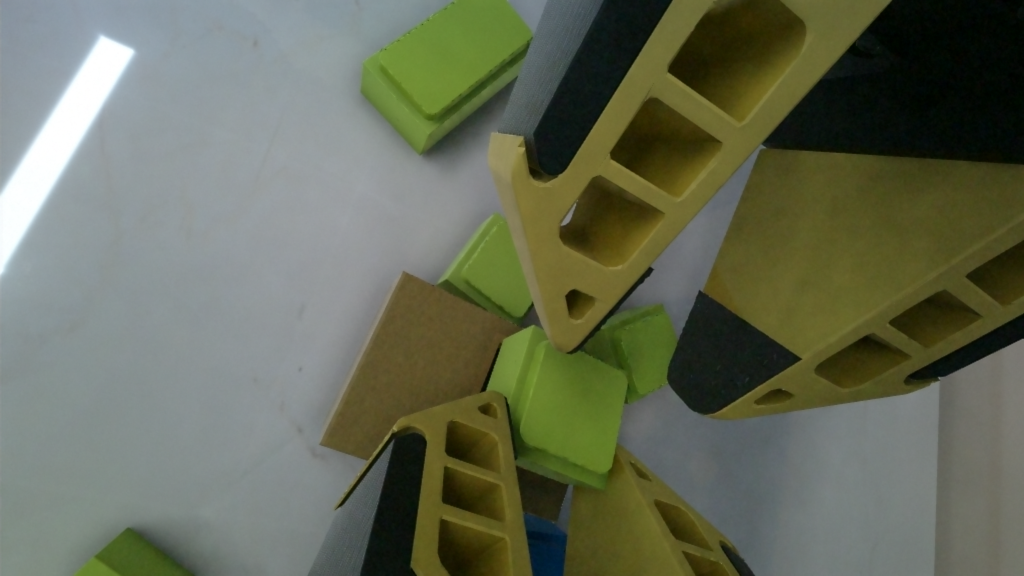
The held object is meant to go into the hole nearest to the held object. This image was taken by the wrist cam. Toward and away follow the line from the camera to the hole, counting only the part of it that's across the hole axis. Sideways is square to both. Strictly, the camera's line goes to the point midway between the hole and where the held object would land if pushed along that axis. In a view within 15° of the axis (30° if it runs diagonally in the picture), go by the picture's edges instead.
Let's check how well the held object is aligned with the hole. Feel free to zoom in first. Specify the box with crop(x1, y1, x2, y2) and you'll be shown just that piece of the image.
crop(390, 260, 660, 530)
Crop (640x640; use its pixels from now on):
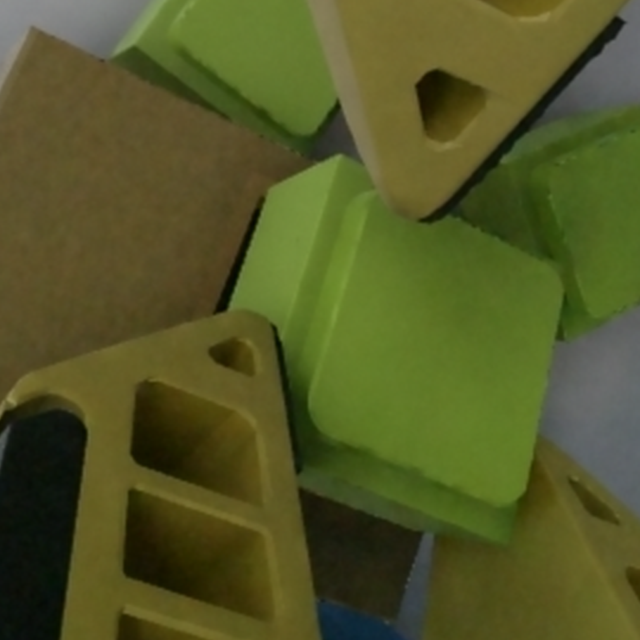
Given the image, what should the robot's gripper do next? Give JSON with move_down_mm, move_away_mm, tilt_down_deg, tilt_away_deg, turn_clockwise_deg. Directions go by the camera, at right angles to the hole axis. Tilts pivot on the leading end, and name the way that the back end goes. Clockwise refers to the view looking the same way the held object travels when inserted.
{"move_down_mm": 1.0, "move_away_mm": 1.7, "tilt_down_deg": 11, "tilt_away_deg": 0, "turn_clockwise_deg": -1}
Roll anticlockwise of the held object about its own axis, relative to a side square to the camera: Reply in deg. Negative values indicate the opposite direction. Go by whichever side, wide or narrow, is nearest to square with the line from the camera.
-27
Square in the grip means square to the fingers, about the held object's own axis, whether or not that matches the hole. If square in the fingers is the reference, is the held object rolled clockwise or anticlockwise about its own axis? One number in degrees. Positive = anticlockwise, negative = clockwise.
-1
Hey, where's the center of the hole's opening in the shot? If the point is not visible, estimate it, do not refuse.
[321, 356]
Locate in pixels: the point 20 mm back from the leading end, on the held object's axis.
[427, 344]
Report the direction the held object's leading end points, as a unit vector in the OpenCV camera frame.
[-0.42, 0.30, 0.86]
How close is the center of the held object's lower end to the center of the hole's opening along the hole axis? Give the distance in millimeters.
8.8 mm
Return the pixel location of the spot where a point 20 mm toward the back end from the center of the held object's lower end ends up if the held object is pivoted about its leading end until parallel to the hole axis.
[420, 380]
